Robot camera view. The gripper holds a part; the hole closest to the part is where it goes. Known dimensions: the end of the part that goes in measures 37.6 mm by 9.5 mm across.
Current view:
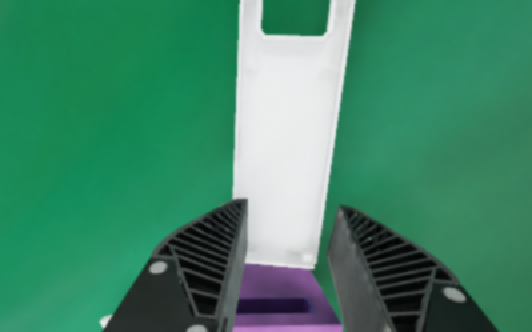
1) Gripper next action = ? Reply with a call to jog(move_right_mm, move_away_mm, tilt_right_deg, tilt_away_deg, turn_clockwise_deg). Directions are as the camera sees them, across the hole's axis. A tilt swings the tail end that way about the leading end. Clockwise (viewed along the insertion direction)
jog(-0.1, 0.0, -1, 0, -10)
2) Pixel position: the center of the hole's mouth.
(269, 305)
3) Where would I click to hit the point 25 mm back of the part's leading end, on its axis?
(277, 206)
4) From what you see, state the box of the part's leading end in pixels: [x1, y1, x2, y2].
[230, 252, 315, 269]
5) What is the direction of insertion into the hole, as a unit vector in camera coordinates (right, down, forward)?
[-0.04, 0.95, 0.30]
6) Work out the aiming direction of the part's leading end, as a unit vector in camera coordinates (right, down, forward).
[-0.05, 0.95, 0.31]
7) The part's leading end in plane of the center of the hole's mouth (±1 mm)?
No
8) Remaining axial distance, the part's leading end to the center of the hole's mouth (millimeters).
23.7 mm
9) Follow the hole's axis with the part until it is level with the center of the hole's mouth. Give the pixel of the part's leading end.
(269, 305)
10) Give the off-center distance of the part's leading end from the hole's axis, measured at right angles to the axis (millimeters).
0.1
